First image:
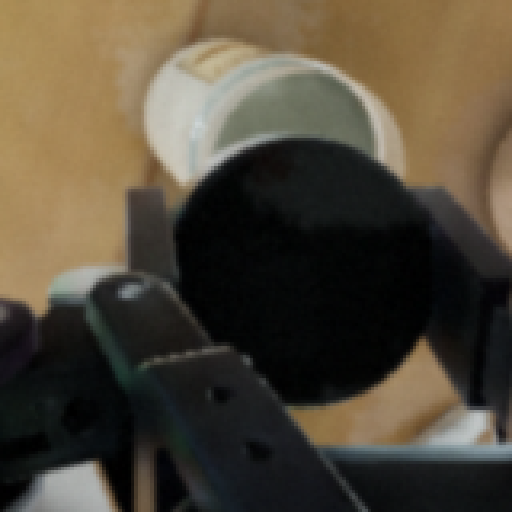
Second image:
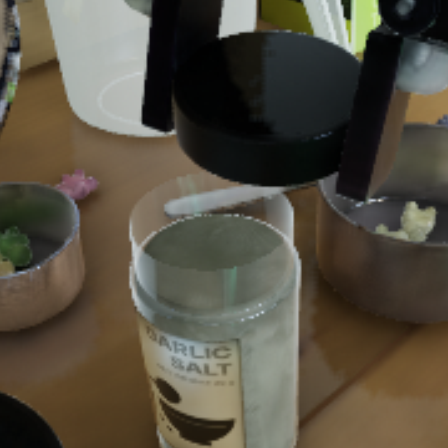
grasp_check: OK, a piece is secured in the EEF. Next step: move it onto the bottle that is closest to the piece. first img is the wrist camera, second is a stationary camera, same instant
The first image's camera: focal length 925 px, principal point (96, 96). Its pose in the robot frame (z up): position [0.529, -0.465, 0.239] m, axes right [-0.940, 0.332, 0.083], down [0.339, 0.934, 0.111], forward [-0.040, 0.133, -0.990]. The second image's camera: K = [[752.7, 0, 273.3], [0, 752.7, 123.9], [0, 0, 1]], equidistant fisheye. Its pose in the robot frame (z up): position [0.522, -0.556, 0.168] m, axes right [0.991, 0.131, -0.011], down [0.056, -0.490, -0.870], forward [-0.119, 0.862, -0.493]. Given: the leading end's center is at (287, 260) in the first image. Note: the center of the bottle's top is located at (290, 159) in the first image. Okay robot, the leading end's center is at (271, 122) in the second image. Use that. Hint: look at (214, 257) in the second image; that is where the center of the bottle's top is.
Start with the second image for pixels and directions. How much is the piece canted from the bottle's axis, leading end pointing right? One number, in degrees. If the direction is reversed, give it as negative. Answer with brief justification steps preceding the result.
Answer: Leading end at (271, 122)
10 mm back along its center line: (272, 87)
If it were straight, that would be at (271, 84)
The difference has a component of 0.8 px right
At about 4.45 px/mm, that's 0.8 / 4.45 = 0.2 mm
Its tail end leans asin(0.2 / 10) = 1° that way, so its leading end points left
=> -1
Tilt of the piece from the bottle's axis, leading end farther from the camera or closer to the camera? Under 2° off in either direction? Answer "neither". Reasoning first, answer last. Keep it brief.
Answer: Leading end at (271, 122)
10 mm back along its center line: (272, 87)
If it were straight, that would be at (271, 84)
The difference has a component of 2.7 px closer to the camera
At about 2.0 px/mm, that's 2.7 / 2.0 = 1.4 mm
Its tail end leans asin(1.4 / 10) = 8° that way, so its leading end points farther from the camera
=> Farther
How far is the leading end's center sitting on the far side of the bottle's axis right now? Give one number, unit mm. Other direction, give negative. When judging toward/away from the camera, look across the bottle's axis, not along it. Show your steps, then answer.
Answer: The second image: leading end at (271, 122), bottle at (214, 257)
The first image: leading end at (287, 260), bottle at (290, 159)
Let g be the gap along the axis, d the offset away from the second image's camera, and s the offset to the right in the second image
s ≈ 15.2 mm
In the second image it looks 30.0 mm out along the axis: 0.77 g + 0.64 d - 0.03 s = 30.0
In the first image it looks 8.9 mm out along the axis: 0.33 g + 0.83 d - 0.44 s = 8.9
Solving: g = 35.8 mm, d = 4.6 mm
=> 4.6
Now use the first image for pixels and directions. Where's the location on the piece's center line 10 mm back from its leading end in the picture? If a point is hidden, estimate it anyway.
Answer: (299, 271)
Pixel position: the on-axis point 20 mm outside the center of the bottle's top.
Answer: (320, 177)
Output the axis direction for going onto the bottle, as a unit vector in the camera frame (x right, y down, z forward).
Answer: [-0.08, -0.11, 0.99]
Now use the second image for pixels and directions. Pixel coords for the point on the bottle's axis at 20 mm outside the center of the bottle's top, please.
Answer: (209, 192)
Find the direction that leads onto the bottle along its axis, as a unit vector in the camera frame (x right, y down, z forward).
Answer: [0.01, 0.87, 0.49]
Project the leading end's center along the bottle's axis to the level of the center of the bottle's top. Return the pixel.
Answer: (273, 244)
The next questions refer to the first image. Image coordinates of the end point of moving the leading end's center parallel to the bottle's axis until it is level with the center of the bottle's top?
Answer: (239, 212)
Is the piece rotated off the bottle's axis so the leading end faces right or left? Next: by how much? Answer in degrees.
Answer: 5° right
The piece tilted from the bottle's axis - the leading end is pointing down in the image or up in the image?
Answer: Down
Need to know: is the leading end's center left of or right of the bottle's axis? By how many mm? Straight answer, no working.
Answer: 10.9 mm left
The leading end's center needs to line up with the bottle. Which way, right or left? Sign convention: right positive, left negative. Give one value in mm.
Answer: 10.9
